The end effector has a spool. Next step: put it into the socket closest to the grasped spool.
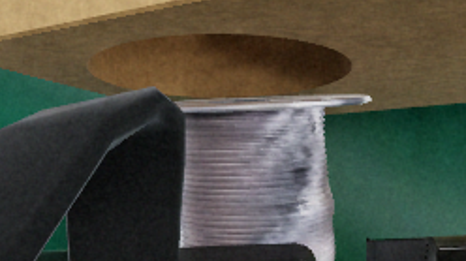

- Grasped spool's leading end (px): [242, 99]
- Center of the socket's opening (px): [220, 72]
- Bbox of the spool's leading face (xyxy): [112, 94, 371, 105]
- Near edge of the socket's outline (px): [217, 32]
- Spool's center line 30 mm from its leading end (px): [246, 211]
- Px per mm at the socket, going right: 3.9
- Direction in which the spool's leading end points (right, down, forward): [-0.03, -0.97, -0.24]
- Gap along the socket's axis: 0.68 cm
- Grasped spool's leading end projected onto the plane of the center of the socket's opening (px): [241, 73]
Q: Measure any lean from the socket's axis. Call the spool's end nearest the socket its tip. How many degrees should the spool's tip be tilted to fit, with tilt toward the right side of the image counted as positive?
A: 2°
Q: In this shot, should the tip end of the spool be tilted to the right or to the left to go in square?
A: It should be tilted to the right.
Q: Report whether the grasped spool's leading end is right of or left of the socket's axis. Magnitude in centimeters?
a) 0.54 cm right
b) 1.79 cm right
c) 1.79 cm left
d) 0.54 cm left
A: a
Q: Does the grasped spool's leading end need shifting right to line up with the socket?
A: No
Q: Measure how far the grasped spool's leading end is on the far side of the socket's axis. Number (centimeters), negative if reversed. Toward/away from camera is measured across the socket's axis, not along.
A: 0.07
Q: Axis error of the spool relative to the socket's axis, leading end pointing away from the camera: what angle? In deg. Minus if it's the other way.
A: -12
